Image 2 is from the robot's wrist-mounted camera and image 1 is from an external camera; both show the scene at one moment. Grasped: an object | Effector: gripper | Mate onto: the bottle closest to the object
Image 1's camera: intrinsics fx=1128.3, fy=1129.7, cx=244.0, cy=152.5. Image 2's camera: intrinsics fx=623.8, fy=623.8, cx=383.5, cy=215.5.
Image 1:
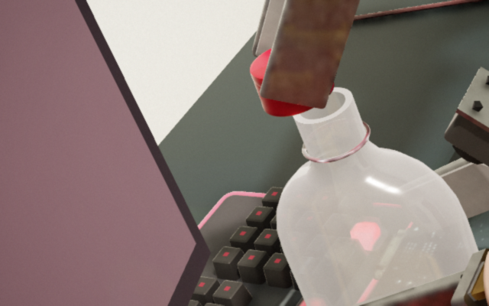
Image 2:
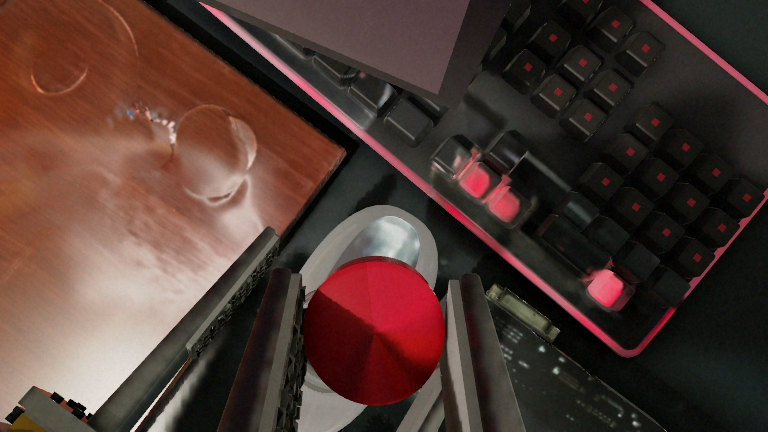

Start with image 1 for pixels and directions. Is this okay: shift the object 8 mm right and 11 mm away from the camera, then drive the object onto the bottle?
Not yet. That move goes the wrong way. Move the object 8 mm right and 11 mm towards the camera. Then slide it straight on.
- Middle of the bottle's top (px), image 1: x=322, y=105
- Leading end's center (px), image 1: x=298, y=95
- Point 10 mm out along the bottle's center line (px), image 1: x=314, y=84
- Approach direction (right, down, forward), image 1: [0.35, 0.80, 0.49]
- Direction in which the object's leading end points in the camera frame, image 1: [0.34, 0.81, 0.48]
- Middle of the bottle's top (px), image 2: x=328, y=352
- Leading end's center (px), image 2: x=375, y=321
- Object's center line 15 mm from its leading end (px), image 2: x=374, y=331
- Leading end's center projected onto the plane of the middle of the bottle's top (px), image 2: x=375, y=319
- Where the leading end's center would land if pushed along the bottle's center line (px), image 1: x=300, y=99
